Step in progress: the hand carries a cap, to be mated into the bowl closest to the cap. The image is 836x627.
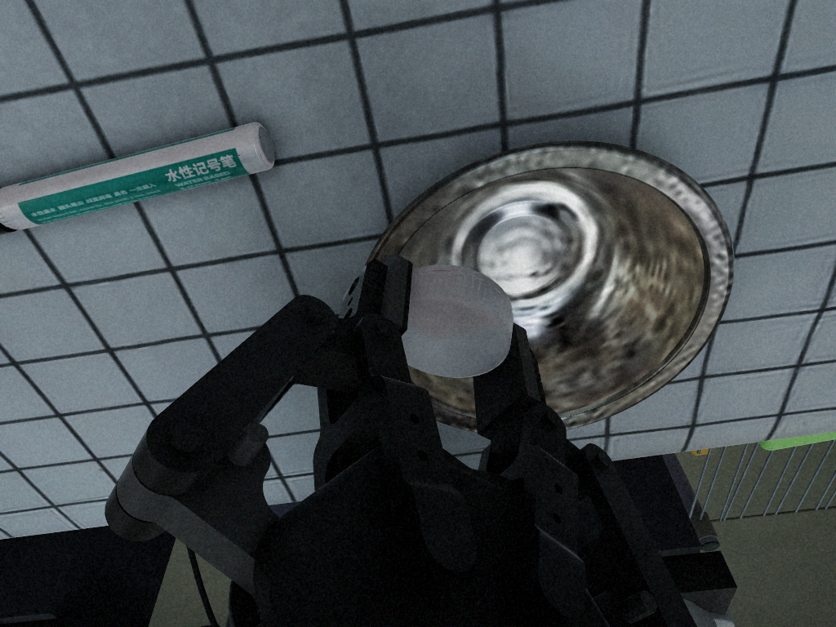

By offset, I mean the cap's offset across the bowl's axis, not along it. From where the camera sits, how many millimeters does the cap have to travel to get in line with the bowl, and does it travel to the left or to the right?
28 mm, to the right
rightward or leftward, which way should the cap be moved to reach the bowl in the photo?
rightward
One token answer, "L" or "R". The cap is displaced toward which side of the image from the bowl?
L
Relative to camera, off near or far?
Near
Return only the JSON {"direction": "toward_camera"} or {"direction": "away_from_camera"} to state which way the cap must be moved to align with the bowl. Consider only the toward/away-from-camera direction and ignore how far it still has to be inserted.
{"direction": "away_from_camera"}
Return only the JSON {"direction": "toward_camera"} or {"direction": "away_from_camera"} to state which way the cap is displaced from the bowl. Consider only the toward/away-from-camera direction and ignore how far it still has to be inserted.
{"direction": "toward_camera"}
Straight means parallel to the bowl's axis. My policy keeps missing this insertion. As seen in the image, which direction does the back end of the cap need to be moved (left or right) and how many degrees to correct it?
Right, 15 degrees
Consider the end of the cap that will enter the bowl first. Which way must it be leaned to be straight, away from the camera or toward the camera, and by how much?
Away from the camera, 7°
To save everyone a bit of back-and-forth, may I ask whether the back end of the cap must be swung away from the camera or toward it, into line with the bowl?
Toward
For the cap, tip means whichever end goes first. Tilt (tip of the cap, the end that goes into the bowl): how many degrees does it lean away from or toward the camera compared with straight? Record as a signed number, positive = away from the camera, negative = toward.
-7°
